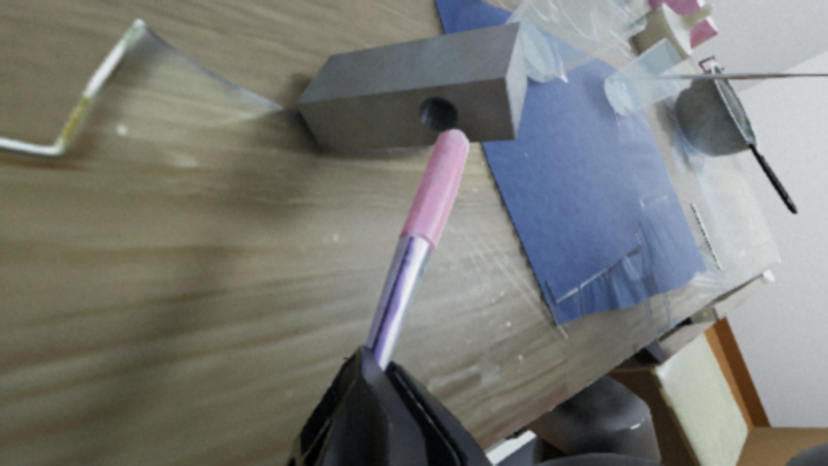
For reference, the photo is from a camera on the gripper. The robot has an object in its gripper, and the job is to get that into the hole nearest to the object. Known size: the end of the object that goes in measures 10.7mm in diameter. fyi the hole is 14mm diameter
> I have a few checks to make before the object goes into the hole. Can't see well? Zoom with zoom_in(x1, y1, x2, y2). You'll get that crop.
zoom_in(400, 70, 620, 290)
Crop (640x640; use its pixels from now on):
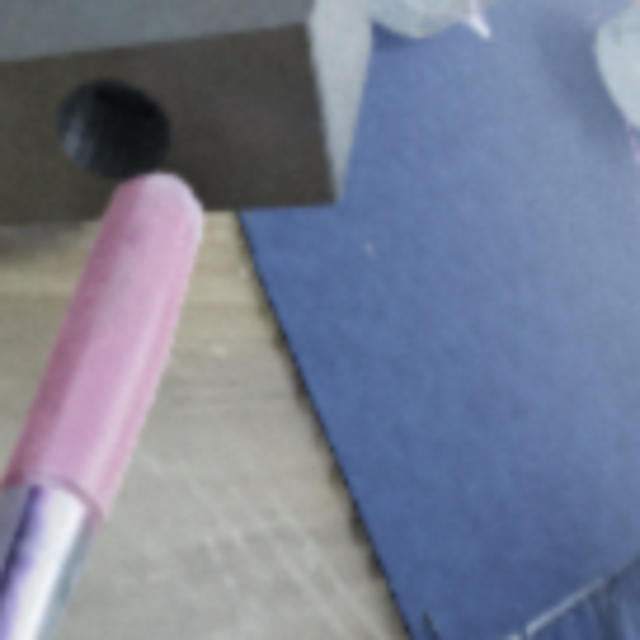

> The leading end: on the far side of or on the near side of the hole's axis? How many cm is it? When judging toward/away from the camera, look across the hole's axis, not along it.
Near side, 0.5 cm

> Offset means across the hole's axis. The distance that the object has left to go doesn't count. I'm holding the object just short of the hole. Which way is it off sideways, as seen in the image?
Right.

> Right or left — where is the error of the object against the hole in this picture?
Right

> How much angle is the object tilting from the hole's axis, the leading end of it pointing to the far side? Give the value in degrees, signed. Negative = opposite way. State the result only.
-1
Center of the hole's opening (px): [113, 132]
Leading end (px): [164, 193]
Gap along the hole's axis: 1.3 cm
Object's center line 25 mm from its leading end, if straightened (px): [109, 356]
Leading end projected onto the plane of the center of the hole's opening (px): [188, 121]
